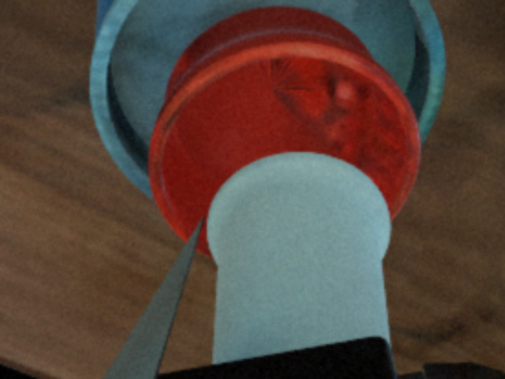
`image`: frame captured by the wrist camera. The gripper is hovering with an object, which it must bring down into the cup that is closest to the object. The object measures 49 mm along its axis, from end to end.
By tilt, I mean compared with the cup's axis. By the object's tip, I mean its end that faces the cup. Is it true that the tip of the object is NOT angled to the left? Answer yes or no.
yes

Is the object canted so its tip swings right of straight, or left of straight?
Right
